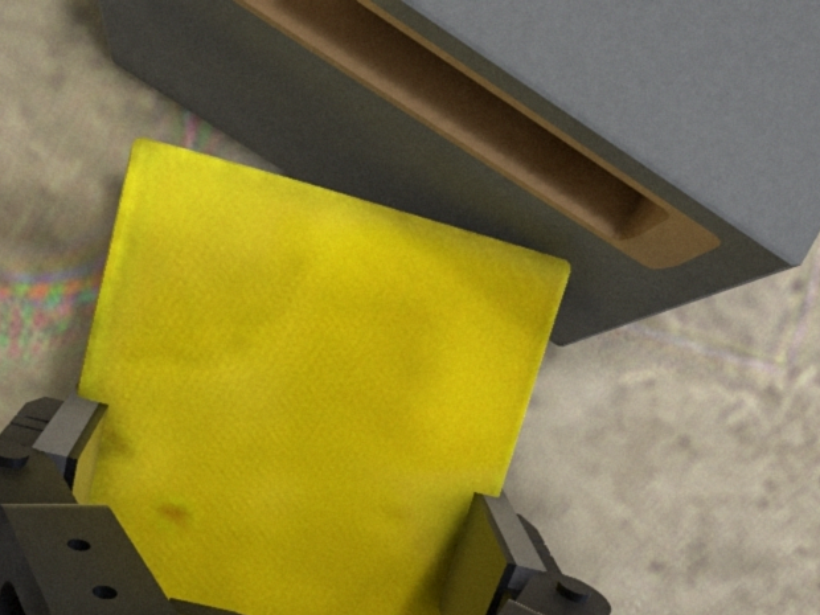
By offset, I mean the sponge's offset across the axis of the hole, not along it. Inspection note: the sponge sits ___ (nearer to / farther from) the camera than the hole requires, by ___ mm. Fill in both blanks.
Farther from, 21.0 mm
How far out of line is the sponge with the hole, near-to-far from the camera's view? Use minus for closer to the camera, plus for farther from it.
+21.0 mm
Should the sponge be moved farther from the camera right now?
No
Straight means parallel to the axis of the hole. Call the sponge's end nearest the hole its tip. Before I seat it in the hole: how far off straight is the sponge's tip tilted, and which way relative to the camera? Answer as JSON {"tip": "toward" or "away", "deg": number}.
{"tip": "toward", "deg": 14}
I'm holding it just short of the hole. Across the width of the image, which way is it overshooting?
To the left.
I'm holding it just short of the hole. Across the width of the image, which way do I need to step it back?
To the right.
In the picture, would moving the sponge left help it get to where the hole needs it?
No
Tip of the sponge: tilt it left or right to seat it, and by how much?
Right by 16°
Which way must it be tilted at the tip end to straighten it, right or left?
right
